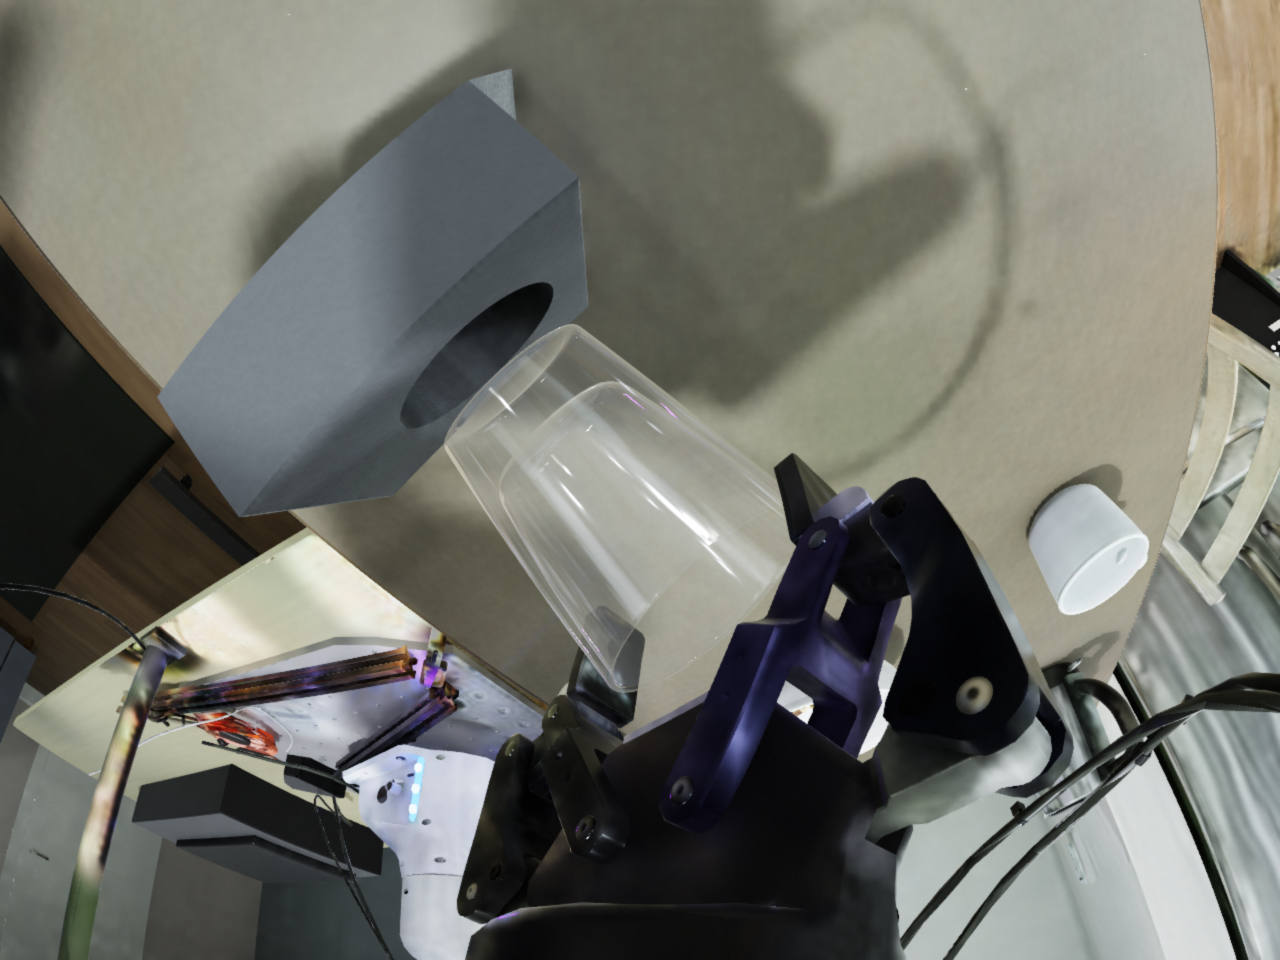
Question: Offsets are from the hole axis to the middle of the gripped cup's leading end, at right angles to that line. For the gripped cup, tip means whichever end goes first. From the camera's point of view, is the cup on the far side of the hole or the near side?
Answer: The near side

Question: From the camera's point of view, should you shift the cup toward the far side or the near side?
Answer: The far side

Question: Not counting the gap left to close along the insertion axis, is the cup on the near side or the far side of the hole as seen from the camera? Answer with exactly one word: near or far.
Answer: near
